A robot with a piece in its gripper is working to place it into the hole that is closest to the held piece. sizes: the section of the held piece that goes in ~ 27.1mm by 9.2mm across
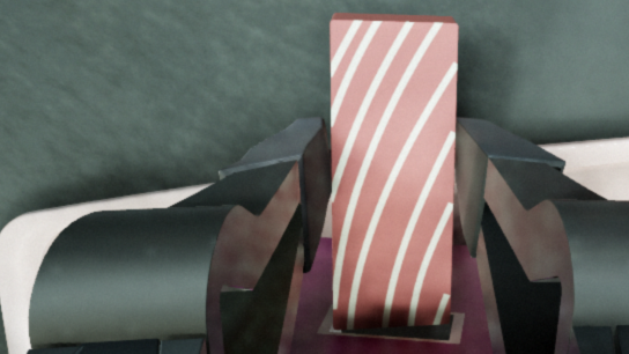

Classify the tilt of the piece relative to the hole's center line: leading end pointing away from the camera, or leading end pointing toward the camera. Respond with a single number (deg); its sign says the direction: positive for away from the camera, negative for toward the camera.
1
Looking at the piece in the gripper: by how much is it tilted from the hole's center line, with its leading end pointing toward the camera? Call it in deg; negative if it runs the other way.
-1
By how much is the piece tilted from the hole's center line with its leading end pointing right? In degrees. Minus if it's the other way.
-1
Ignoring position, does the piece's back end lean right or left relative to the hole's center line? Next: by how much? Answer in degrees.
Right, 1°
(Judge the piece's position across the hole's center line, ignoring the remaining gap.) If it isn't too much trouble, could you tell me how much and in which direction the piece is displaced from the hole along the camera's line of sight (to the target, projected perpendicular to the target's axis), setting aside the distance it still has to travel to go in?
3 mm away from the camera
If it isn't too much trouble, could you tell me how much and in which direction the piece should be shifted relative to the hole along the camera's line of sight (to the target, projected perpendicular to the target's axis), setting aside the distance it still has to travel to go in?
3 mm toward the camera
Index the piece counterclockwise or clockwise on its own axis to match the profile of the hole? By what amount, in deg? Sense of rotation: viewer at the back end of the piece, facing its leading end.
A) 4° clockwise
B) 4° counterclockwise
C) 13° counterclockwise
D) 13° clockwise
D
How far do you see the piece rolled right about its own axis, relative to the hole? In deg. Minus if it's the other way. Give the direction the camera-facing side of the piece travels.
13
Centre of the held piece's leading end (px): [391, 316]
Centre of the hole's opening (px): [392, 323]
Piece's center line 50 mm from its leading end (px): [393, 115]
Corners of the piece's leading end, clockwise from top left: [335, 307], [446, 302], [450, 325], [333, 331]
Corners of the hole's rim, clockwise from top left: [340, 306], [454, 314], [449, 340], [328, 331]
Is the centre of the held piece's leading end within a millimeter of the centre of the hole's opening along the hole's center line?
Yes
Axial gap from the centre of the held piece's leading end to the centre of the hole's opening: 0 mm
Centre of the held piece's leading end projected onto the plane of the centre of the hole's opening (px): [391, 316]
